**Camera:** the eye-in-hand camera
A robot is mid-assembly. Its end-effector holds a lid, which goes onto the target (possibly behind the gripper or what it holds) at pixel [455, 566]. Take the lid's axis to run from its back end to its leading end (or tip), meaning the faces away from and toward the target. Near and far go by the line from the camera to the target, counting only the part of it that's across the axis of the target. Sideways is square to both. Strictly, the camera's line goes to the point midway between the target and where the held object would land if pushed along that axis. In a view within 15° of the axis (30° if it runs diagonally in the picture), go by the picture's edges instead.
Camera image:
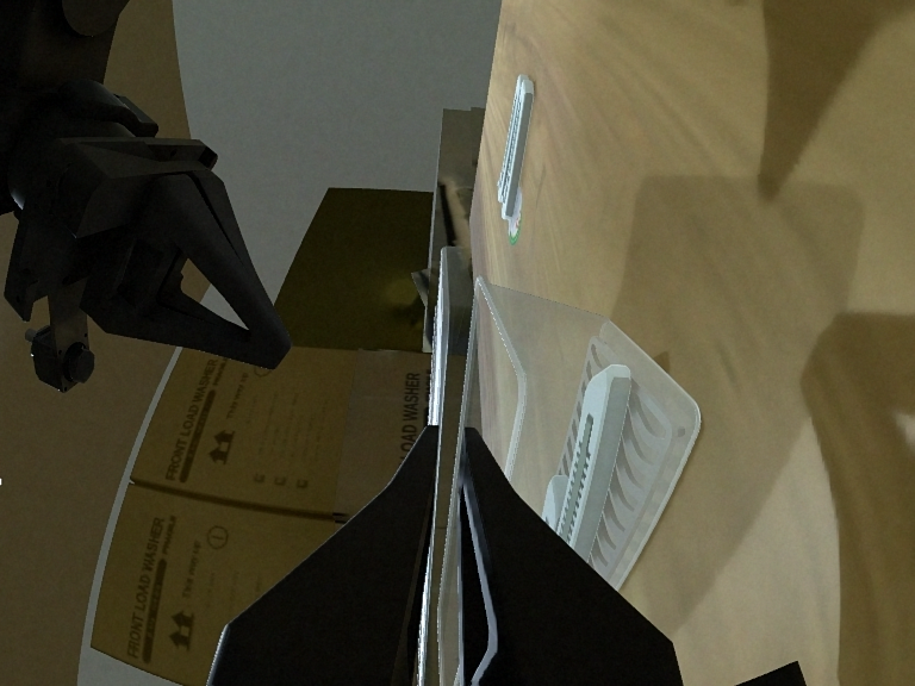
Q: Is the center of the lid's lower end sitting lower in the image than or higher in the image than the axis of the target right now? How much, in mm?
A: 9.0 mm higher
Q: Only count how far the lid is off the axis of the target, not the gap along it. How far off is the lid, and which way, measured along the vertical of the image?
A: 9.0 mm toward the top
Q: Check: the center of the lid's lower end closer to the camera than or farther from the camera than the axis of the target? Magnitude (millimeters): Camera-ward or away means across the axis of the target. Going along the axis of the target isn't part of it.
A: Hard to tell from this view: probably between 19.0 mm closer and 6.0 mm farther. A closer look or another angle would help.
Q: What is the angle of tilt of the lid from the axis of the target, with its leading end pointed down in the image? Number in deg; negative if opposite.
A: 1
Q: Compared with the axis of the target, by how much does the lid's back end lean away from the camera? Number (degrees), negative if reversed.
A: 1
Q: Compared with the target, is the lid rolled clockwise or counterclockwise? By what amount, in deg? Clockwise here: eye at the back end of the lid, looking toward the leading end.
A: 1° counterclockwise
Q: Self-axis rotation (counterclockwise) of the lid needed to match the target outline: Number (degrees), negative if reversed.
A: -1
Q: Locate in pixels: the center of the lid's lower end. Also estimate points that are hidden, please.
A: (441, 550)
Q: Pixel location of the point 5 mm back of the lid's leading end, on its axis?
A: (432, 549)
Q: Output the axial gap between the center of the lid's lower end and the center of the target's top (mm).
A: 7.9
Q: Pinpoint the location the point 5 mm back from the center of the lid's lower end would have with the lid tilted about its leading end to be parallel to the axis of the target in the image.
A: (432, 549)
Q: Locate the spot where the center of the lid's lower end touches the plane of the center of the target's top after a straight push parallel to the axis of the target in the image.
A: (457, 550)
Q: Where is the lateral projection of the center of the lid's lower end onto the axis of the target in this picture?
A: (440, 566)
